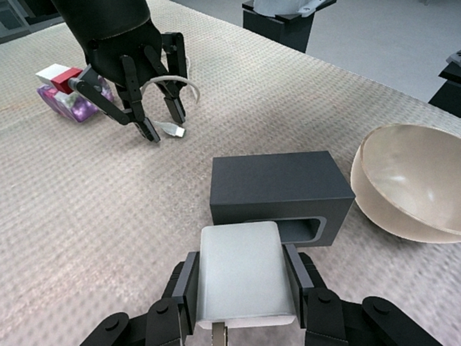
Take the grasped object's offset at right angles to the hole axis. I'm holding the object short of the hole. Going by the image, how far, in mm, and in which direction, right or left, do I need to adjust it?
30 mm, right
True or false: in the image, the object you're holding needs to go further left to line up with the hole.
False
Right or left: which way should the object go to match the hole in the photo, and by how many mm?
Right, 30 mm
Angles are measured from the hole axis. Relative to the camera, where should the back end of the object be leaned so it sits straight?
Toward the camera
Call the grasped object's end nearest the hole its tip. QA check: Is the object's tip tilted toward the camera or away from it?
The tip is tilted 4.5° toward the camera.
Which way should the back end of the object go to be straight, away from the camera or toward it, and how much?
Toward the camera, 4.5 degrees.
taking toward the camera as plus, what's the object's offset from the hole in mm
+11 mm
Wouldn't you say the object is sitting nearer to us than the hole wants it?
Yes
